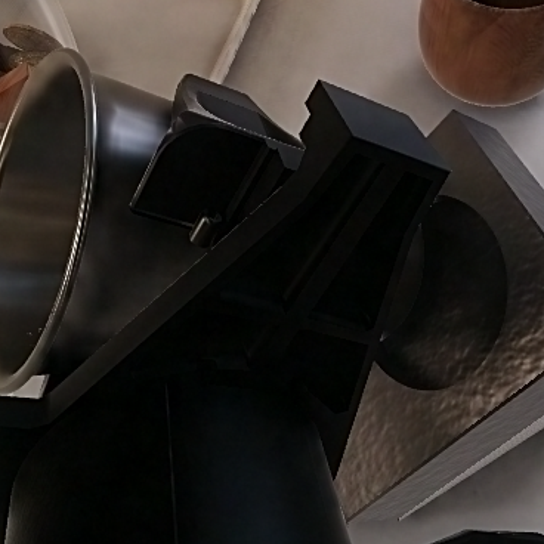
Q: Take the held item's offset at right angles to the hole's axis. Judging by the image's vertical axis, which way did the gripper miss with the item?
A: Up
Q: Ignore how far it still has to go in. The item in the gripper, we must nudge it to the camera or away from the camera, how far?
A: To the camera, 28 mm.
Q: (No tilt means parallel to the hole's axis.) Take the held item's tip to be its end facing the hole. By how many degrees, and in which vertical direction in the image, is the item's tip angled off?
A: 3° up
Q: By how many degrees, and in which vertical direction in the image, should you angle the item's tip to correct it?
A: 3° down
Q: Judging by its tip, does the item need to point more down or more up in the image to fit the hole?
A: down
